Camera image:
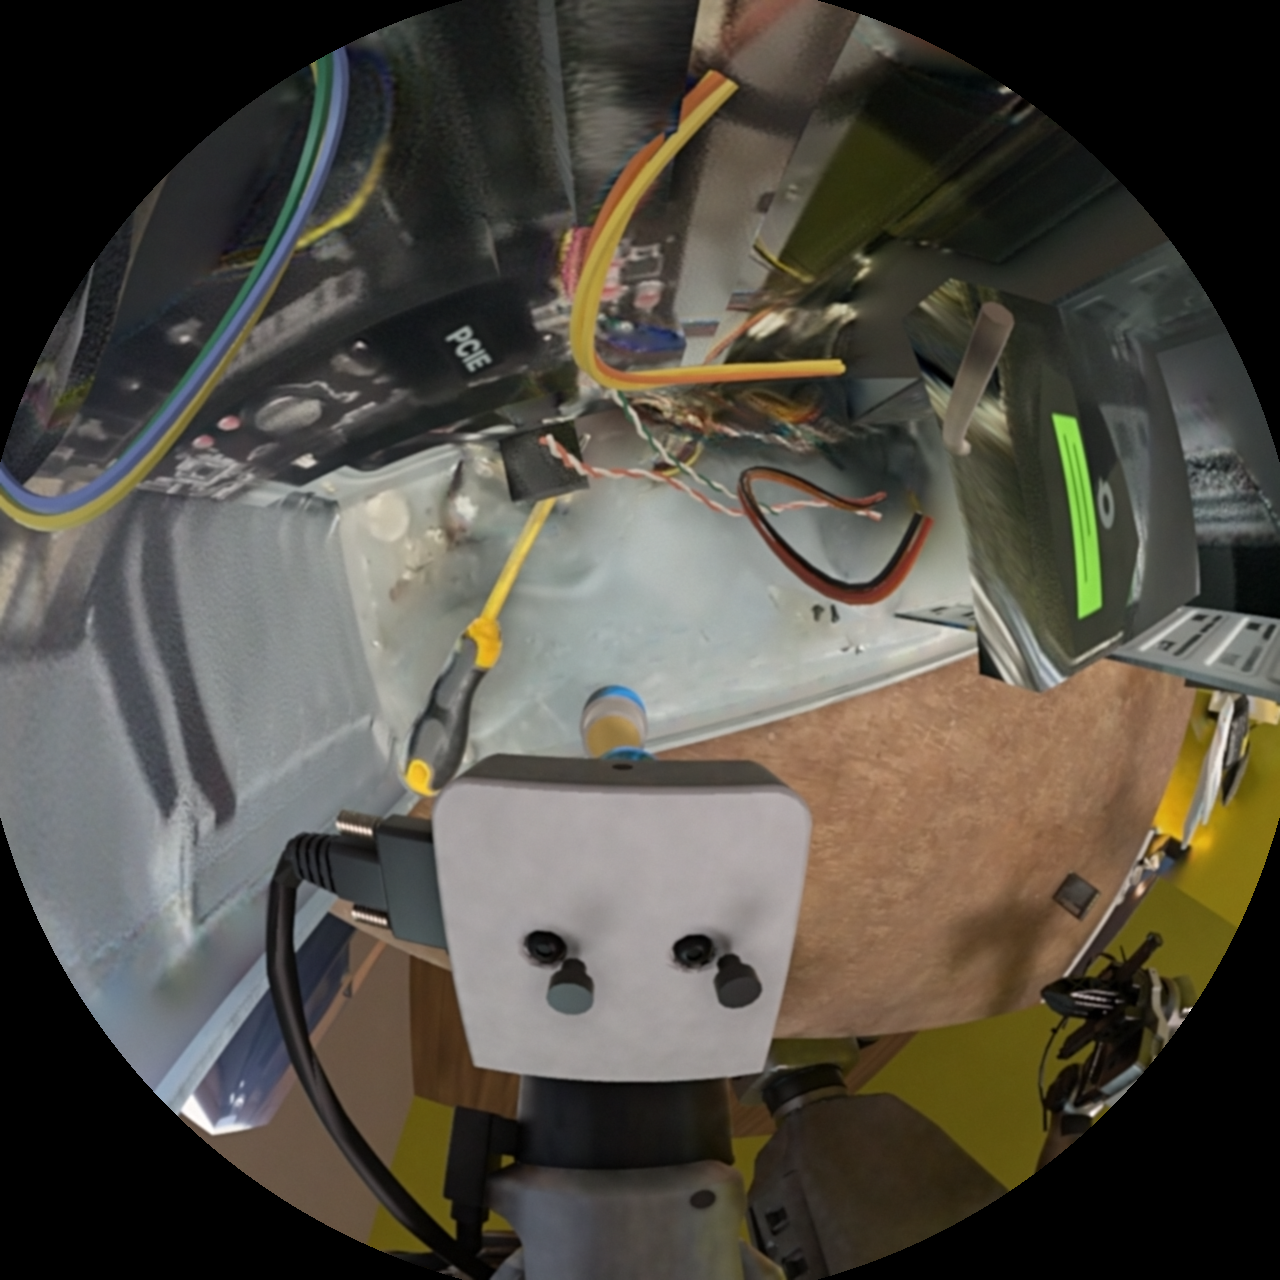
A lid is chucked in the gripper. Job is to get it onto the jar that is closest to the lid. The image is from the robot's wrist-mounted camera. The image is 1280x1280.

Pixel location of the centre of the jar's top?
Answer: (613, 741)
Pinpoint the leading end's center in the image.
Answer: (627, 790)
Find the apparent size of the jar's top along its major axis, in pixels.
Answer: 64 px
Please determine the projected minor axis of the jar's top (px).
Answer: 58 px
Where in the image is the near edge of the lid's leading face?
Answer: (626, 746)
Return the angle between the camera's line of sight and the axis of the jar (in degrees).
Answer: 20 degrees
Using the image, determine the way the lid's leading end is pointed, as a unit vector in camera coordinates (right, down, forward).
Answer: [-0.04, 0.15, 0.99]
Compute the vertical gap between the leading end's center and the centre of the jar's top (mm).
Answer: 28.9 mm
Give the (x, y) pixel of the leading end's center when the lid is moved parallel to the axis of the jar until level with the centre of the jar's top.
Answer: (625, 761)
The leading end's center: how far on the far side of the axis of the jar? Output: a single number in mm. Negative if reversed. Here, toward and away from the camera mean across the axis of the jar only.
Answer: +9.3
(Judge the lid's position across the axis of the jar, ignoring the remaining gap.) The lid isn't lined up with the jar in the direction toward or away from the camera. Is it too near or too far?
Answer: Too far
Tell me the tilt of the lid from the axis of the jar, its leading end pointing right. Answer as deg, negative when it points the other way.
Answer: 0
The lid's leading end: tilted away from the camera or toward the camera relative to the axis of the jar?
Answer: Away
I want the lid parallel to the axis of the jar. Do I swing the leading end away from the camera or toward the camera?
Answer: Toward
